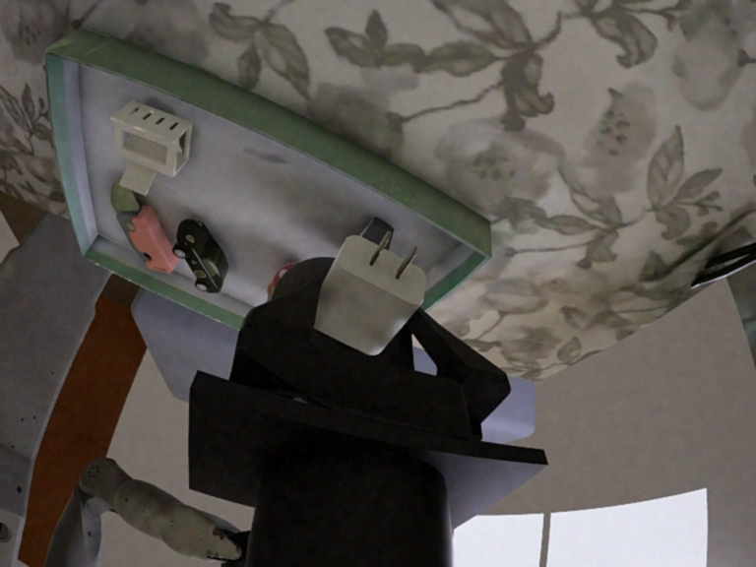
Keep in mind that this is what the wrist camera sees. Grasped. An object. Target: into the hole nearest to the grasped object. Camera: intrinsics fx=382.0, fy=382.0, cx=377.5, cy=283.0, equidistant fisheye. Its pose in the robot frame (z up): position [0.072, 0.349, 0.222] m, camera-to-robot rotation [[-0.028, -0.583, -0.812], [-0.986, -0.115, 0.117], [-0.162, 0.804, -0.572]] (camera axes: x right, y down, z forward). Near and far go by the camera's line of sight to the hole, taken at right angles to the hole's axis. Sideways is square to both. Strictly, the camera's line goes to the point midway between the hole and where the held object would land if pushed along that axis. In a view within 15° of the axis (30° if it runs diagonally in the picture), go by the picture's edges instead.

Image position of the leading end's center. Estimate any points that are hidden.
(347, 323)

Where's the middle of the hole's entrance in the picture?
(340, 320)

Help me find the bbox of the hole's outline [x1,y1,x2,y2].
[300, 284, 378, 356]

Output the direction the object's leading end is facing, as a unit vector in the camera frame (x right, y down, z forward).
[-0.43, 0.64, 0.64]

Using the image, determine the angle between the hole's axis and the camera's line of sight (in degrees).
33.2

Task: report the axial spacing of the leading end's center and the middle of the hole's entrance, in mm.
5.9

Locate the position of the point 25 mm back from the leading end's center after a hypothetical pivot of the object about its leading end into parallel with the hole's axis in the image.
(371, 304)

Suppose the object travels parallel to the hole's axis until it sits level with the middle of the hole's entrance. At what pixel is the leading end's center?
(343, 327)

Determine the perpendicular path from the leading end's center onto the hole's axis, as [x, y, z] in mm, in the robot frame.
[1.1, 1.8, -3.7]

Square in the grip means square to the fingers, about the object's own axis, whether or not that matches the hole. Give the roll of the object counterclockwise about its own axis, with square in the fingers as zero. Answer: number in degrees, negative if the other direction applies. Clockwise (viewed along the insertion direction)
-9.5

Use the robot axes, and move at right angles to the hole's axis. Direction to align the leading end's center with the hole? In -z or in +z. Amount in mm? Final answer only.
3.7 mm -z

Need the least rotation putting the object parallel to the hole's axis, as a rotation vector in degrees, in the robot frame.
[-7, -11, -5]

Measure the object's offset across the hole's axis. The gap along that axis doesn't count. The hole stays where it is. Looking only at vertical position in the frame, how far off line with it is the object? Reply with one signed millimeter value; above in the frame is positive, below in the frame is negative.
-3.7 mm

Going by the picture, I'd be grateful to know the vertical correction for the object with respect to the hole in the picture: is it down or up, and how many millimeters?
Up, 3.7 mm

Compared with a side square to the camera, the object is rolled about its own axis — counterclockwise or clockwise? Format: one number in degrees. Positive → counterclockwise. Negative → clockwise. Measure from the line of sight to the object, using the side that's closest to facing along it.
10.0

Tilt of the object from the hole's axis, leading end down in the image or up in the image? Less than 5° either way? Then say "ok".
Down

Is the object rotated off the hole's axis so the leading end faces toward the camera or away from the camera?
Toward

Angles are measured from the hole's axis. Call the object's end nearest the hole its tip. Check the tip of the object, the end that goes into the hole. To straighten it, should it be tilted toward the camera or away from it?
Away from it

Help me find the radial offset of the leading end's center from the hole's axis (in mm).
4.3
